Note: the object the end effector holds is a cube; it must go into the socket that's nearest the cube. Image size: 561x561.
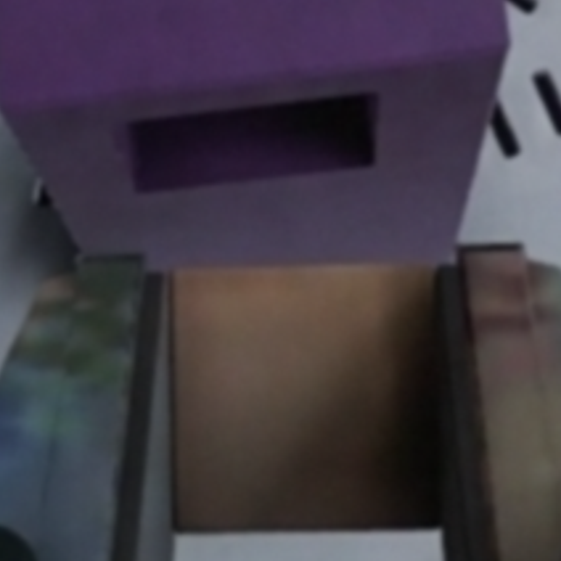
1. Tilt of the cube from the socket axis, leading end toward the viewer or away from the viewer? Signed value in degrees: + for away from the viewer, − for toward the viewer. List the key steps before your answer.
If it were straight, the cube would be seen about 78° from end-on
It's seen about 83° from end-on
Its back end leans 83 - 78 = 5° away from the viewer, so its leading end points toward the viewer
=> -5
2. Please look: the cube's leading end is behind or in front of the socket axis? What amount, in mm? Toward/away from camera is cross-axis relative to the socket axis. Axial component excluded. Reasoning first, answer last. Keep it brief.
Leading end at (302, 280), socket at (248, 146)
Gap along the axis ≈ 12.4 mm
Pushed straight in, it lands at (285, 128)
Its miss has a component of 13.7 px toward the viewer
Scale that way ≈ 3.59 px/mm
Offset = 13.7 / 3.59 = 3.8 mm
=> In front, 3.8 mm
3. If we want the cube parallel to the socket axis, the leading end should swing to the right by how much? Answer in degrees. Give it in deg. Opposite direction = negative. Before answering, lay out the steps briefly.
Leading end at (302, 280)
10 mm back along its center line: (305, 407)
If it were straight, that would be at (317, 405)
The difference has a component of 12.0 px to the left
At about 12.9 px/mm, that's 12.0 / 12.9 = 0.9 mm
Its back end leans asin(0.9 / 10) = 5° that way, so its leading end points to the right
=> -5
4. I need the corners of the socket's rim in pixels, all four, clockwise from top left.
(106, 124), (379, 91), (374, 166), (135, 194)
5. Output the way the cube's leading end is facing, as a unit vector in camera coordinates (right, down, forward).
[-0.01, -1.00, 0.09]
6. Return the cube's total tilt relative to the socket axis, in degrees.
8 degrees
